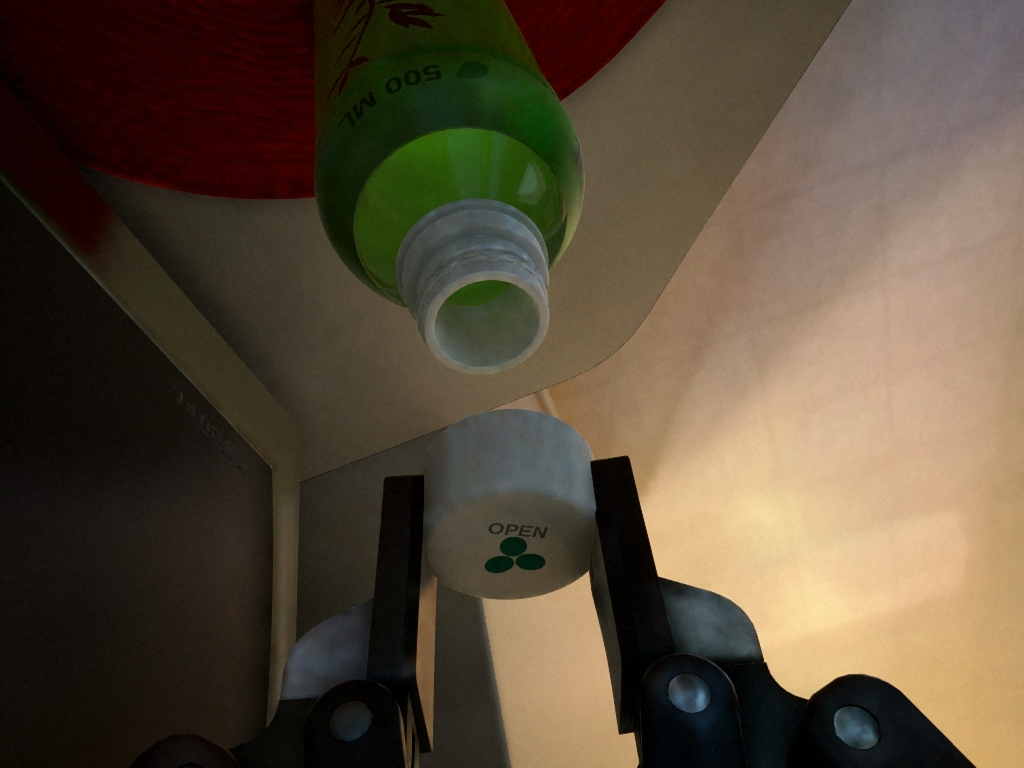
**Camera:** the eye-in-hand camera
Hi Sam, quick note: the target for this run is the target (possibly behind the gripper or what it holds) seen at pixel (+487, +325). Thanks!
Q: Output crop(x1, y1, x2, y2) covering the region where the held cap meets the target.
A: crop(240, 160, 730, 650)
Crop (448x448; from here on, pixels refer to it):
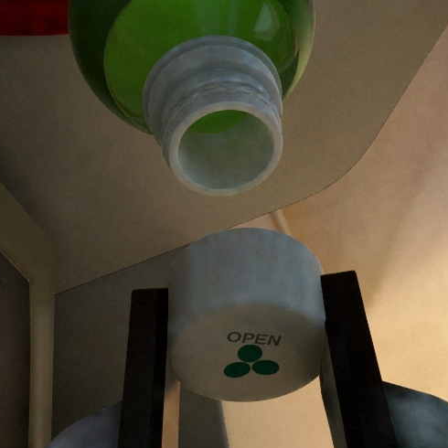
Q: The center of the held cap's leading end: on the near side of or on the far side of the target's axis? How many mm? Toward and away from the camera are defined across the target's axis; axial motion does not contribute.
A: far side, 7 mm
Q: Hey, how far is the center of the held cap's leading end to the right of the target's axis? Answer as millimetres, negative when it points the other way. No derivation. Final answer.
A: -3
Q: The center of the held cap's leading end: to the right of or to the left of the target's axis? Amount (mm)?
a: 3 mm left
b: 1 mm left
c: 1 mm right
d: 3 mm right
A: a
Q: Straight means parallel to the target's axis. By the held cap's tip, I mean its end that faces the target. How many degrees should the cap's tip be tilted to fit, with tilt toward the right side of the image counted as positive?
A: -6.8°
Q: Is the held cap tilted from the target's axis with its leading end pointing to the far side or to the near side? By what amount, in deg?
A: near side, 0.8 degrees
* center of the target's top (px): [225, 151]
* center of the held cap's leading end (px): [244, 281]
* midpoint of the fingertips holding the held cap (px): [246, 314]
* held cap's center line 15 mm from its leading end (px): [248, 345]
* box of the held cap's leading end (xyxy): [164, 223, 323, 332]
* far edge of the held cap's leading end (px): [256, 330]
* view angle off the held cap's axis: 47.7 degrees
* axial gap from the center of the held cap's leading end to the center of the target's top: 31 mm
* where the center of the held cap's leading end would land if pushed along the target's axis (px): [220, 180]
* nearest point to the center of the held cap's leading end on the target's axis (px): [251, 251]
